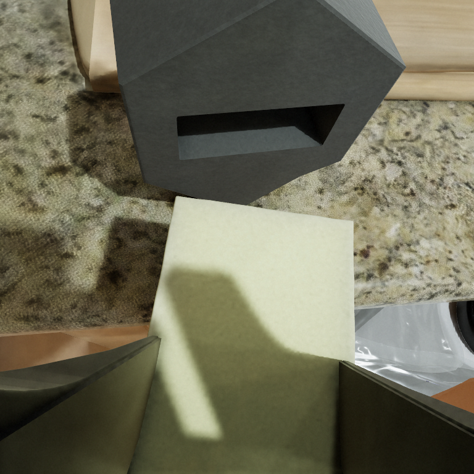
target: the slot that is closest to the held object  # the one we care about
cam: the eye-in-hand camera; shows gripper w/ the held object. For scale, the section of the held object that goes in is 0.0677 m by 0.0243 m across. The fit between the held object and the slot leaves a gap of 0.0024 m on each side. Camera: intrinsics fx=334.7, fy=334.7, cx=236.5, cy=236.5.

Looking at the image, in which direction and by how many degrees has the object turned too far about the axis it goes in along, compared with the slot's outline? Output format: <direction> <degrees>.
counterclockwise 3
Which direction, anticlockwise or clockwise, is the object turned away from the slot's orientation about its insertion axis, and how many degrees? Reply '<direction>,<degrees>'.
anticlockwise,3
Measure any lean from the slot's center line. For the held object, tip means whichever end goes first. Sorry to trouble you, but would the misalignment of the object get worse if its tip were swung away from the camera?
Yes
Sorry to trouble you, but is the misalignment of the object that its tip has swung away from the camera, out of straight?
Yes
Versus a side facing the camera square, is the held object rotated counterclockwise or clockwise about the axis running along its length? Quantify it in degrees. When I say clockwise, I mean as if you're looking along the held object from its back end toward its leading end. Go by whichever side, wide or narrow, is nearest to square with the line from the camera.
6° clockwise
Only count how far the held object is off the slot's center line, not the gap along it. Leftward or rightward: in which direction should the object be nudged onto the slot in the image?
Rightward
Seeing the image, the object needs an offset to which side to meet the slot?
The right
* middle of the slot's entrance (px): (259, 133)
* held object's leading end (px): (261, 220)
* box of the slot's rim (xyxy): [176, 103, 346, 160]
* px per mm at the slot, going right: 2.3
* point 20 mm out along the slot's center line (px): (269, 170)
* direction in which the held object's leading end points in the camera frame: [0.12, -0.93, 0.36]
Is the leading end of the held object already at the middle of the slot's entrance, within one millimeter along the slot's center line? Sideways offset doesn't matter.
no
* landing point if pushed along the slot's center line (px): (239, 137)
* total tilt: 19°
